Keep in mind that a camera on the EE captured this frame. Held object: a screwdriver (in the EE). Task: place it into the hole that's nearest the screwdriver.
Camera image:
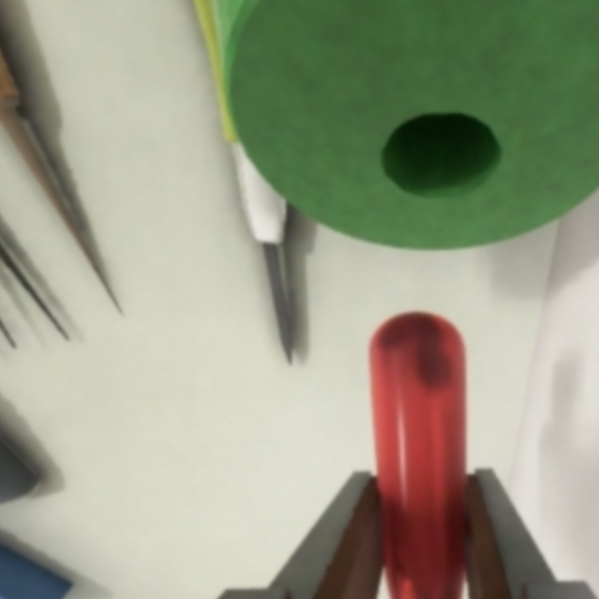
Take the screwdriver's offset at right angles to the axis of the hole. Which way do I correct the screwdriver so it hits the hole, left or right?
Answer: right
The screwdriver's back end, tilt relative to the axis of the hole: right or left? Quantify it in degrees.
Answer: 1 degree left
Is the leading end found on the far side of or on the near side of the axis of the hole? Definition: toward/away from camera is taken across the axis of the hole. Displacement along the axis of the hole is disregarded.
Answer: Near side
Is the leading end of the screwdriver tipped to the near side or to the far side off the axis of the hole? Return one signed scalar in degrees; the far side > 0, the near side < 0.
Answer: 0
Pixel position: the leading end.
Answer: [416, 314]
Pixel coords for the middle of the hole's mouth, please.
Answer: [441, 161]
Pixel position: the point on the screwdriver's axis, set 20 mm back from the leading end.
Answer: [420, 429]
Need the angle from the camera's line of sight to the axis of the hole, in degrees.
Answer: 59
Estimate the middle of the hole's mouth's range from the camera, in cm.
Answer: 9.2 cm
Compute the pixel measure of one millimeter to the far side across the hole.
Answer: 4.0
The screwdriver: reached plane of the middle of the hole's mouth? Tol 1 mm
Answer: No
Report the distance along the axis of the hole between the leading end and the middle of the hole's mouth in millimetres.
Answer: 26.1 mm
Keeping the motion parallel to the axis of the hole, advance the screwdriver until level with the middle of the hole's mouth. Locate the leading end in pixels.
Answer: [409, 139]
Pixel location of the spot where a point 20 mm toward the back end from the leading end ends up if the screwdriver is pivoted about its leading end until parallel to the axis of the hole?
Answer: [421, 429]
